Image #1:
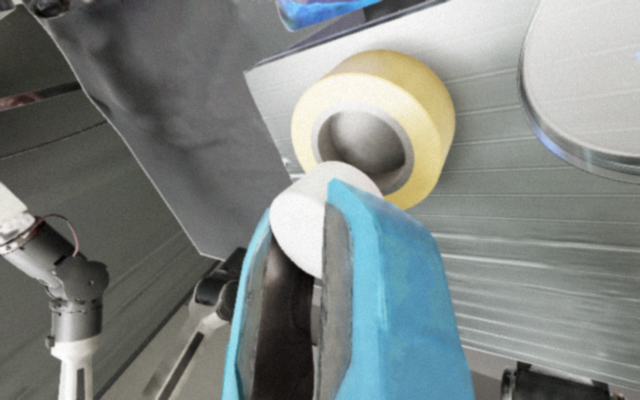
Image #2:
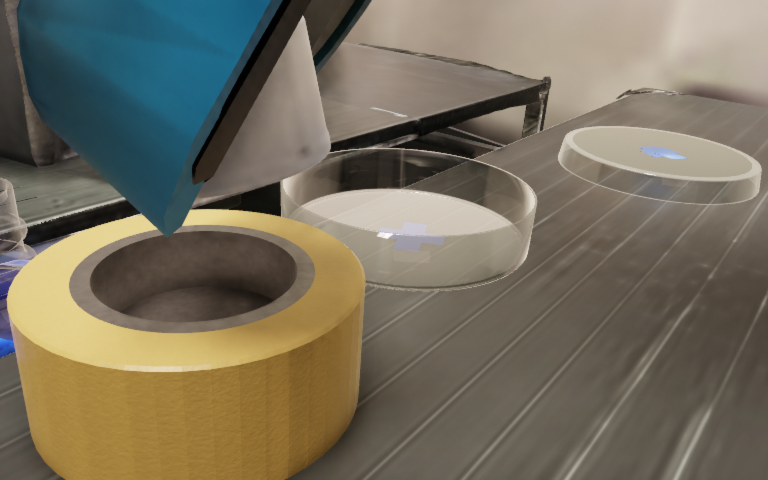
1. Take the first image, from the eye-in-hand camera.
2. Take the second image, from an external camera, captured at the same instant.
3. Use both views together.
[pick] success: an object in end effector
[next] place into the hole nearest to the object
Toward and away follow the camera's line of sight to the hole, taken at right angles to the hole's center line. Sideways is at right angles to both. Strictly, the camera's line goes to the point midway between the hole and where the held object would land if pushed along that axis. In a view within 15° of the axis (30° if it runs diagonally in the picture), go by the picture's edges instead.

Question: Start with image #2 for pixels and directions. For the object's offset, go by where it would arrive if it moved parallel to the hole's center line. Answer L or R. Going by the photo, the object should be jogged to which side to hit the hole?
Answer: L
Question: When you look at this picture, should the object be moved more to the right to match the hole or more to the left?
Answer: left
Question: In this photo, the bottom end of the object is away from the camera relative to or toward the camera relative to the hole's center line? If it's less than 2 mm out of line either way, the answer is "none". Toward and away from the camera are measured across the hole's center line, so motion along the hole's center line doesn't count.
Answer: toward
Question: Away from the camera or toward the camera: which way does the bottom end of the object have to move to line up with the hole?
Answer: away
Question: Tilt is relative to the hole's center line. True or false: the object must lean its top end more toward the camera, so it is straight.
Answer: True
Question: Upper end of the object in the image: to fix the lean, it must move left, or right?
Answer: right
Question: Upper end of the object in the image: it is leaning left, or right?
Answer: left
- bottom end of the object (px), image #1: (344, 205)
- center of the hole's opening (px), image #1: (358, 153)
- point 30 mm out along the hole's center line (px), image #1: (330, 193)
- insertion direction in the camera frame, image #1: [0.45, -0.62, 0.65]
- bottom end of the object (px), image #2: (227, 163)
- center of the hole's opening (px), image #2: (197, 270)
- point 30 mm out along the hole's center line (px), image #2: (190, 134)
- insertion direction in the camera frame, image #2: [-0.07, 0.91, 0.41]
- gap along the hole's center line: 26.1 mm
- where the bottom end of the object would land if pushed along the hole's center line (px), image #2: (231, 283)
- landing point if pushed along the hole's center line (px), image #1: (366, 170)
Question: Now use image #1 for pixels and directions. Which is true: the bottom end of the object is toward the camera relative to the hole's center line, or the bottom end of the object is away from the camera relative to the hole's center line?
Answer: away
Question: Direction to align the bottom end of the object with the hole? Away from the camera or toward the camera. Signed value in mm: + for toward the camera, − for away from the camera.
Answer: 6.0
